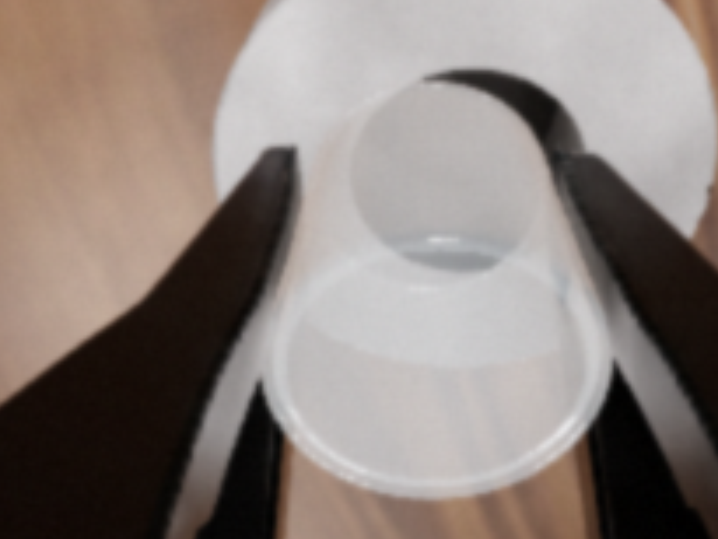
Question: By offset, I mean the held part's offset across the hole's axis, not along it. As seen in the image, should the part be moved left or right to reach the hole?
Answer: Right

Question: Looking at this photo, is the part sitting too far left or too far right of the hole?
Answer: It's sitting too far left.

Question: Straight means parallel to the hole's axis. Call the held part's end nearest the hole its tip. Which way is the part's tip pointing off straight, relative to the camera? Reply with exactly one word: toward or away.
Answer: away

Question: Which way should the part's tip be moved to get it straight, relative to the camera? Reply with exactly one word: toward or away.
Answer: toward
